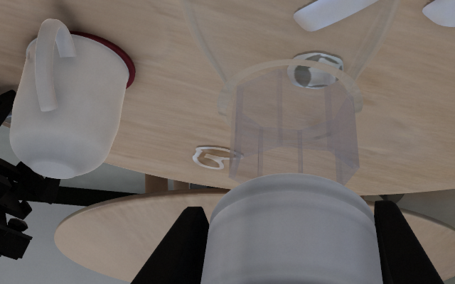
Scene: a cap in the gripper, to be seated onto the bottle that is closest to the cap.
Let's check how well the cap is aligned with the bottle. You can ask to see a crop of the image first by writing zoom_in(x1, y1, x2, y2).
zoom_in(150, 34, 400, 284)
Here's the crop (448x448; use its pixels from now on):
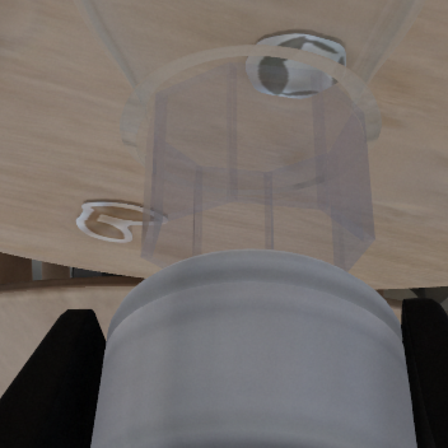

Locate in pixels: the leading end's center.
(253, 329)

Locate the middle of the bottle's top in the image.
(253, 248)

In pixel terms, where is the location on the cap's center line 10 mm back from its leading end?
(253, 409)

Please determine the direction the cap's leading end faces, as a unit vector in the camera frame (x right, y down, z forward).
[0.09, -0.73, 0.68]

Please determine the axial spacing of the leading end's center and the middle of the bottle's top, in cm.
0.91

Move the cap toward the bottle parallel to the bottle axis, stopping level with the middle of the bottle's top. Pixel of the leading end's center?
(252, 255)

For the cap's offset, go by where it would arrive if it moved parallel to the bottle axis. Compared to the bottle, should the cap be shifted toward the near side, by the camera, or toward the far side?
Toward the near side, 1.8 mm.

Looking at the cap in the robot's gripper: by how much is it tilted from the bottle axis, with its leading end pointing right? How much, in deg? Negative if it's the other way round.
1

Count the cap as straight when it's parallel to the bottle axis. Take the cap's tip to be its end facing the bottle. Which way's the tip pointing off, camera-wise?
Away from the camera.

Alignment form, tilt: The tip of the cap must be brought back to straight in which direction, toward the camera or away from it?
The tip must be brought back 16° toward the camera.

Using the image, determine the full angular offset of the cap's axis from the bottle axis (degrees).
16
